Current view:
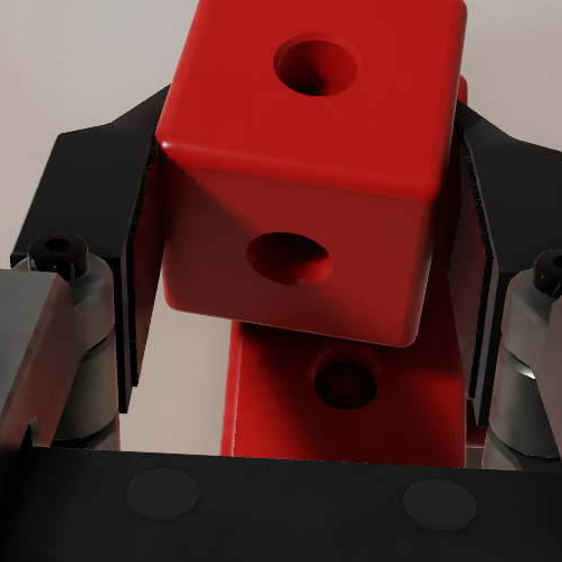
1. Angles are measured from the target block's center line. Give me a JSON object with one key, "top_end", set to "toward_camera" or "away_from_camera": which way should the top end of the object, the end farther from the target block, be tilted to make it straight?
{"top_end": "toward_camera"}

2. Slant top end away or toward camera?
toward

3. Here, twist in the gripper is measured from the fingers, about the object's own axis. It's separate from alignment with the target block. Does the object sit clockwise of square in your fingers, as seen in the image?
Yes

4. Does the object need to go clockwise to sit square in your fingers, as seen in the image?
No

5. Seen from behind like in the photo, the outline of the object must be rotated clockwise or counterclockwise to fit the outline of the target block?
counterclockwise

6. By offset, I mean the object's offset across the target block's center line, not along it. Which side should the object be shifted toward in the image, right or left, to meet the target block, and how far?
Right, 7.1 mm
